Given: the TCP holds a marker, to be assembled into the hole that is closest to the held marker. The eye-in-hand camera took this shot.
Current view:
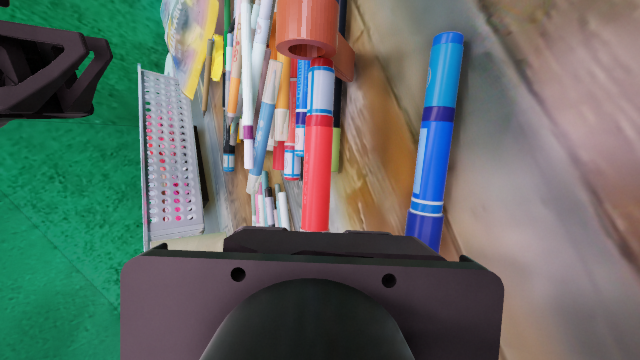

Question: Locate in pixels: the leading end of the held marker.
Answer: [322, 60]
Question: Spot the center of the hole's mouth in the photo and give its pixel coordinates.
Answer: [306, 51]
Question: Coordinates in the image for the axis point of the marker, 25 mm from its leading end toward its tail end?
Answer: [320, 103]
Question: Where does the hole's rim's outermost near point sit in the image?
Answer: [306, 44]
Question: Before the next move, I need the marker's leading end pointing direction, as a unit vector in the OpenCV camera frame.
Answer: [0.04, -1.00, -0.04]
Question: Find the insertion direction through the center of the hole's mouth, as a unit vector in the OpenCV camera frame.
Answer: [0.05, -0.99, -0.11]
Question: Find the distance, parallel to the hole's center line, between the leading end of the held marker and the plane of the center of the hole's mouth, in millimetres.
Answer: 1 mm
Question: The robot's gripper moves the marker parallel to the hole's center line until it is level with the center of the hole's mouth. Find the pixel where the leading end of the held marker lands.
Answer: [322, 59]
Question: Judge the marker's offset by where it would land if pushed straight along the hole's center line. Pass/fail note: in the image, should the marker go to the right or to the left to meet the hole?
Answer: To the left
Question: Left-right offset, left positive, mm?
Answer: -9 mm
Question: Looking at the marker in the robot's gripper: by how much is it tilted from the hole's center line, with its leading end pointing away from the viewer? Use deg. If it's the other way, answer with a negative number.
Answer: 4
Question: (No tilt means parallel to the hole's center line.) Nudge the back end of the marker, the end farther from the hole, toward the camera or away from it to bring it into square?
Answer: Away from it
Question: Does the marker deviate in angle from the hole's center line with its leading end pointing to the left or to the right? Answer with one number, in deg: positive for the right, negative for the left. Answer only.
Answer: 0
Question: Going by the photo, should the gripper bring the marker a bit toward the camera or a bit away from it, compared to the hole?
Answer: A bit toward the camera, 13 mm.
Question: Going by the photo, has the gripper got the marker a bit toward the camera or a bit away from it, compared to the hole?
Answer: A bit away from the camera, 13 mm.
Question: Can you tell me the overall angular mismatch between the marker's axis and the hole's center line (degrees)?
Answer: 4
